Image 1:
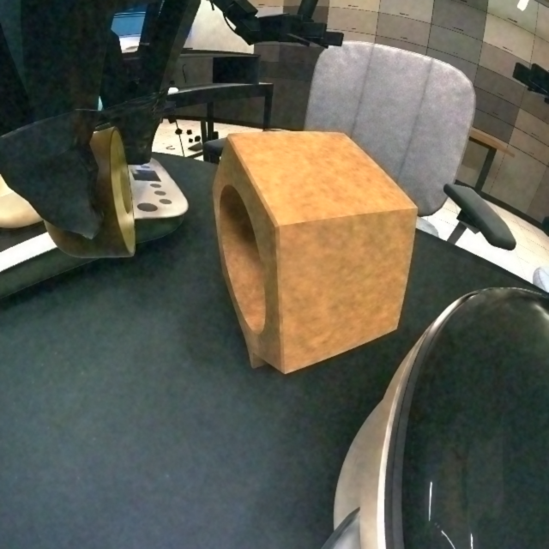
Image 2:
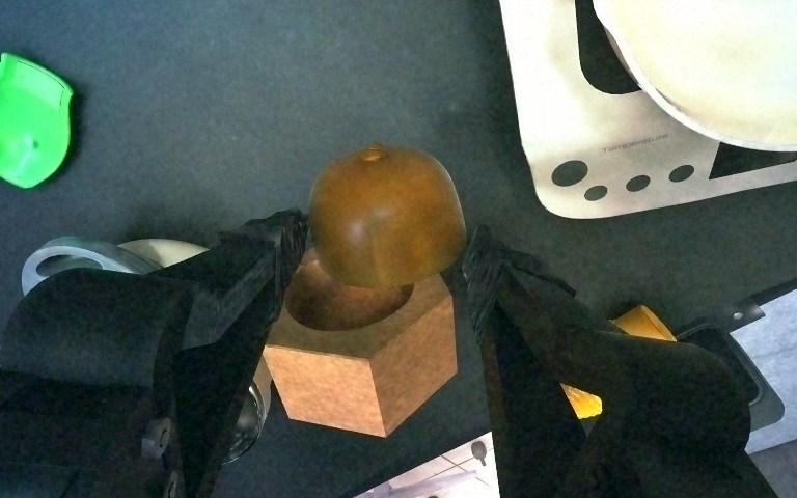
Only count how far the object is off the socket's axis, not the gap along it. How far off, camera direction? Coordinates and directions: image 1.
7.8 mm too far from the camera.

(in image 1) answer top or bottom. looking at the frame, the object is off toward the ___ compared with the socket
top
